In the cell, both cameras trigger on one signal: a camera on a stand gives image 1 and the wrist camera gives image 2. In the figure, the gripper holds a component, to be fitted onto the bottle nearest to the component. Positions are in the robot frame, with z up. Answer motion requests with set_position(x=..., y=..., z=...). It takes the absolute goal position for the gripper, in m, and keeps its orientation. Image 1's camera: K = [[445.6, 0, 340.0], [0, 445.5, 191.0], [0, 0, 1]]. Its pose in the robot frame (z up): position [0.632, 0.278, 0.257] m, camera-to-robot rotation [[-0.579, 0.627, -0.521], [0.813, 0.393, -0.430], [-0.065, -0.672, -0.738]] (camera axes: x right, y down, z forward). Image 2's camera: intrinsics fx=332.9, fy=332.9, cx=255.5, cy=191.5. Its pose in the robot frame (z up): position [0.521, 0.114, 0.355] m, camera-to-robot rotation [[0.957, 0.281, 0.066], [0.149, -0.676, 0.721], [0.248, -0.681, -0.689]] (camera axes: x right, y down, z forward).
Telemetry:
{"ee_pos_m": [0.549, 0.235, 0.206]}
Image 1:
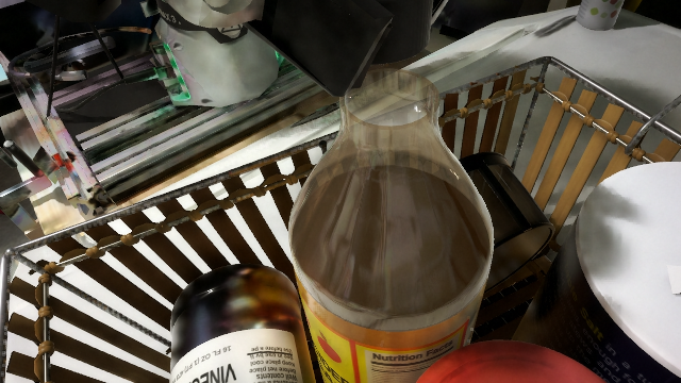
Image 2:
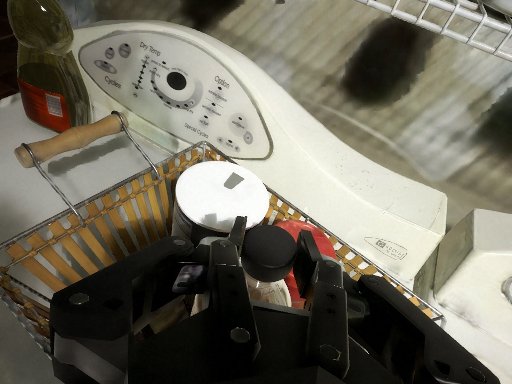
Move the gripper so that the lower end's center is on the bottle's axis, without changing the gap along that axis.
set_position(x=0.549, y=0.242, z=0.206)
